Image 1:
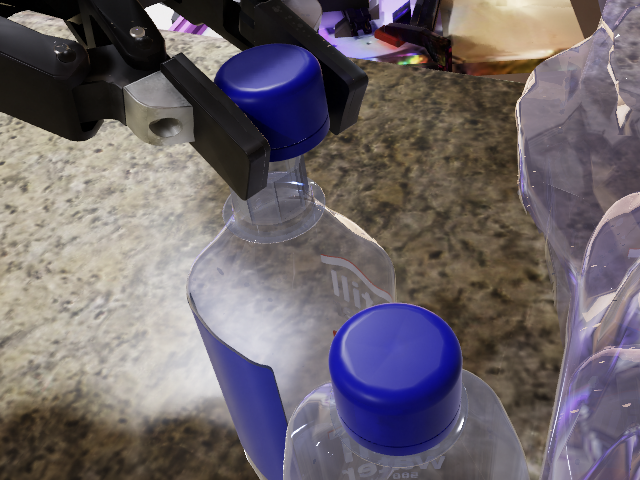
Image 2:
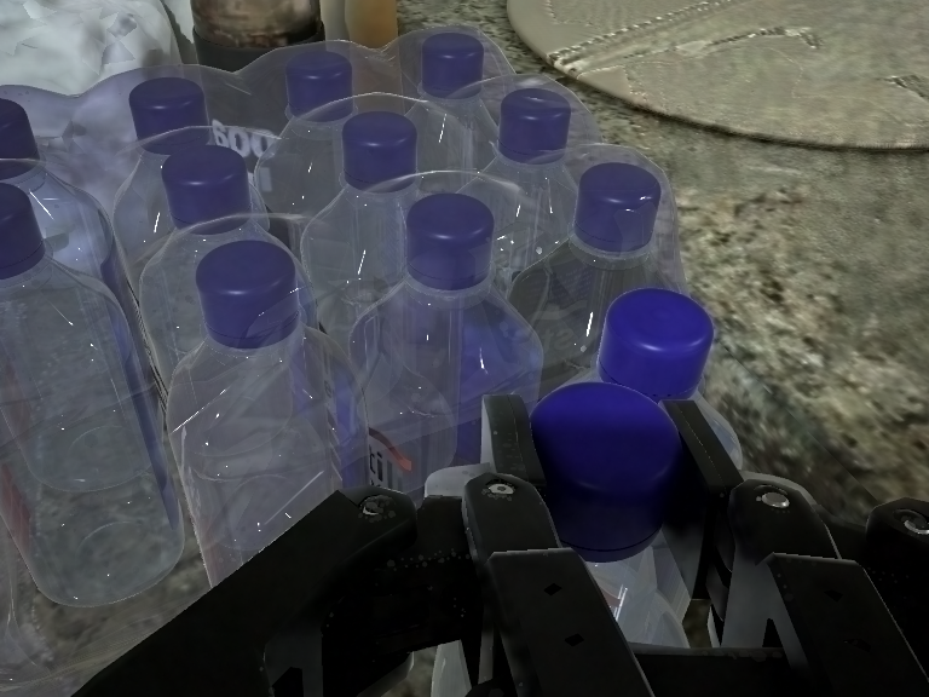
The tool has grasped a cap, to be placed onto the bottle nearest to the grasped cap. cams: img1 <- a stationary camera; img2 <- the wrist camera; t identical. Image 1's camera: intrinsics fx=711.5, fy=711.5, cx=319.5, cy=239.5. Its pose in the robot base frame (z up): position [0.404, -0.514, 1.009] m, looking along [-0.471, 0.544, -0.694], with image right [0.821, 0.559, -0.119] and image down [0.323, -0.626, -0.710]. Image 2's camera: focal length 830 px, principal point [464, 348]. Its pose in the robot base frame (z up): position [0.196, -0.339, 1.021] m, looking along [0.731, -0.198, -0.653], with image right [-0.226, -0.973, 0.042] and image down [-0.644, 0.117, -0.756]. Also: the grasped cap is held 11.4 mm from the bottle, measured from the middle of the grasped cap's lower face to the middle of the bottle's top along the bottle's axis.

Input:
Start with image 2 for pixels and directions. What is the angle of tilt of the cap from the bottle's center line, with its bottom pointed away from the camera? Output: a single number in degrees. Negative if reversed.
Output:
1
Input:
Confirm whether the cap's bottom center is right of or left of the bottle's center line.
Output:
left
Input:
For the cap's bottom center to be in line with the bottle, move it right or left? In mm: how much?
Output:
4.8 mm right
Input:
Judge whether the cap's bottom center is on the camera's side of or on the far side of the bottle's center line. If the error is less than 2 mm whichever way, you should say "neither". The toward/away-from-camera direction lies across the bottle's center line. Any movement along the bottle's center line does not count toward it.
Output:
far side
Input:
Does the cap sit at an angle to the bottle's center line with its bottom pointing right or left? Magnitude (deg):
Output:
1 degree left
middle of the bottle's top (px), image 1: [263, 158]
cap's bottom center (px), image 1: [278, 130]
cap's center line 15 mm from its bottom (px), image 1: [268, 84]
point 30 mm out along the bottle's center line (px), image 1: [244, 70]
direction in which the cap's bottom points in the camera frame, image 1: [0.15, 0.71, 0.68]
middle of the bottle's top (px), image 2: [599, 561]
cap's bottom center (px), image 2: [588, 499]
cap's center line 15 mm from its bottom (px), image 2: [601, 449]
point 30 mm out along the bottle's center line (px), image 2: [624, 461]
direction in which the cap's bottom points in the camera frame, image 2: [-0.06, 0.74, 0.67]
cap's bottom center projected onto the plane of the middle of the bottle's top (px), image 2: [581, 534]
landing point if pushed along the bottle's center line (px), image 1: [285, 162]
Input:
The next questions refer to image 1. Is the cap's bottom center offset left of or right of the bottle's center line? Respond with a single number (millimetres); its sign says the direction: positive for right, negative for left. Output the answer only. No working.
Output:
6.0
